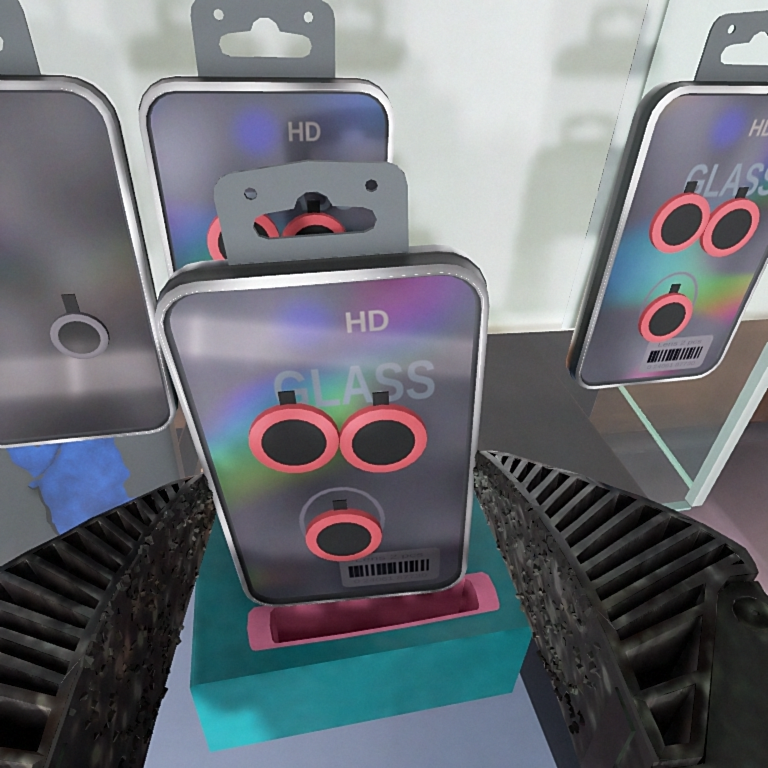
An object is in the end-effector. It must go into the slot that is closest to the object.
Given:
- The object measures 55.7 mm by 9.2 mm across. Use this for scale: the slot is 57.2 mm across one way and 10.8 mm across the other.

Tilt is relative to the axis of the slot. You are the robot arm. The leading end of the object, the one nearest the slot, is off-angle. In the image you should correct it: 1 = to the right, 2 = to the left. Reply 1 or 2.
2

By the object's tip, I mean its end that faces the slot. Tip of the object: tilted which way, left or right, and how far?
4.4° to the right

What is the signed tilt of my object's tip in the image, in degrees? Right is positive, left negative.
4.4°

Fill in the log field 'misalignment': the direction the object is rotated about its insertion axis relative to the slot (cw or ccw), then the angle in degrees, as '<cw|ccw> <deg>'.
cw 7.0

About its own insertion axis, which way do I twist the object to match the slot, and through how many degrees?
Counterclockwise, through 7.0 degrees.

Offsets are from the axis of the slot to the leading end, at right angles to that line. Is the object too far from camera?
No

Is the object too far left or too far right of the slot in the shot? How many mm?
Left, 5.2 mm

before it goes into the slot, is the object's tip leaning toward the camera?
no
